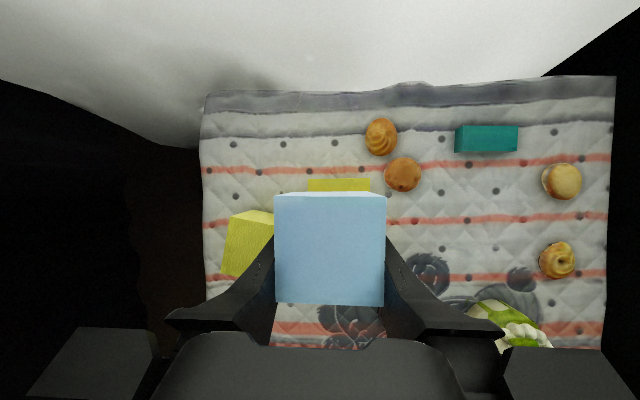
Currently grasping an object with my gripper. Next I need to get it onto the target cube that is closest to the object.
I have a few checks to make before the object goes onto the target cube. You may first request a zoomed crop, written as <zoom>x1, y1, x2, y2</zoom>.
<zoom>250, 170, 400, 320</zoom>
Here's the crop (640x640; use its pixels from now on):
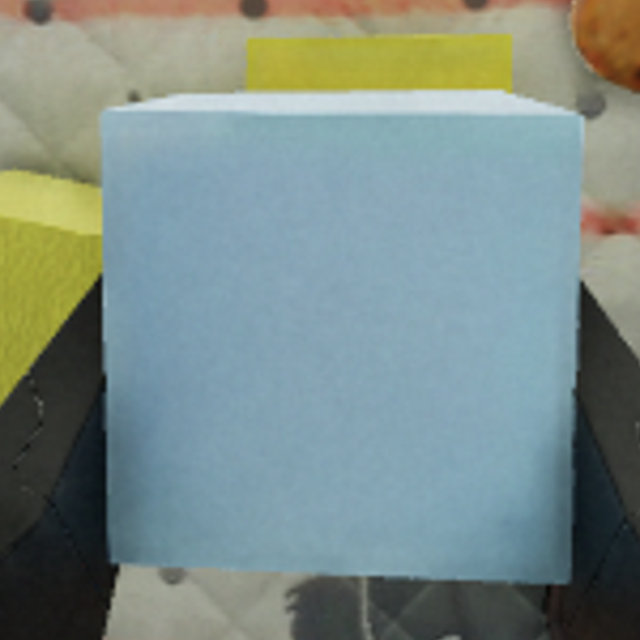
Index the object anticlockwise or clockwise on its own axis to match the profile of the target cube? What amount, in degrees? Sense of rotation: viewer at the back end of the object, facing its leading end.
0 degrees
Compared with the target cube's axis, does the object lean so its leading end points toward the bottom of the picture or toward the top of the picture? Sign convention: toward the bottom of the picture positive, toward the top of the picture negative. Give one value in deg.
-1
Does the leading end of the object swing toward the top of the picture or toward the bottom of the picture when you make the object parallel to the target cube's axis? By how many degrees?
1 degree down
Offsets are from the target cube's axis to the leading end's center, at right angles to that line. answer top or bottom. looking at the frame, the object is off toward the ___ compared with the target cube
bottom
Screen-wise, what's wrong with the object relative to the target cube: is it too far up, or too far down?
It's too far down on the screen.
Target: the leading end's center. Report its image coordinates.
(340, 249)
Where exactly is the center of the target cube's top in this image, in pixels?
(377, 166)
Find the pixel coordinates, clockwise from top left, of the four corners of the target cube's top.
(242, 34), (514, 33), (511, 298), (244, 296)
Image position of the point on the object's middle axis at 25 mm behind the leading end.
(339, 282)
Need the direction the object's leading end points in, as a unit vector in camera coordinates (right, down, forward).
[0.05, -0.08, 1.00]
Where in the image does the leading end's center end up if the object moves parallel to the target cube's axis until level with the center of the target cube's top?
(341, 220)
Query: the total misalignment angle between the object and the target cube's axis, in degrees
1
